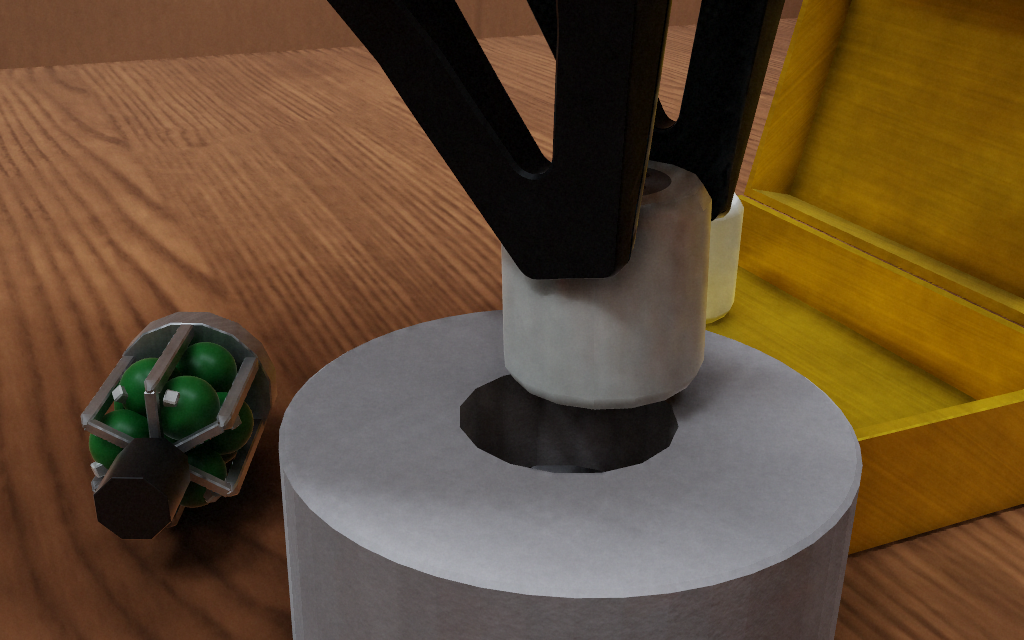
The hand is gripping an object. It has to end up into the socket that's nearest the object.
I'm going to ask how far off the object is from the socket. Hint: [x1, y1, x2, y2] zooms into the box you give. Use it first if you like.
[360, 100, 790, 530]
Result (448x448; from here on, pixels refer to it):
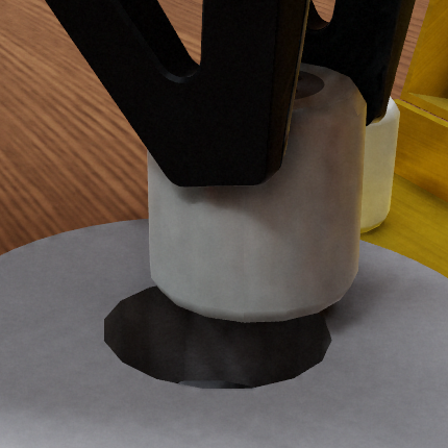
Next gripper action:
Tilt the object's tail end 2 degrees right, pivoting on its bottom. Move the object 0.0048 m left and 0.0091 m closer to the camera. Then push it straight in.
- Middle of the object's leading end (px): (252, 281)
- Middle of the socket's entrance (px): (216, 329)
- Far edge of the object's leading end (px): (253, 241)
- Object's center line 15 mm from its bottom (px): (253, 185)
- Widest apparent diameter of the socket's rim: 229 px
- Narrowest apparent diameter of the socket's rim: 109 px
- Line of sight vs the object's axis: 65 degrees
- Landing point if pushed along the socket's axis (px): (251, 302)
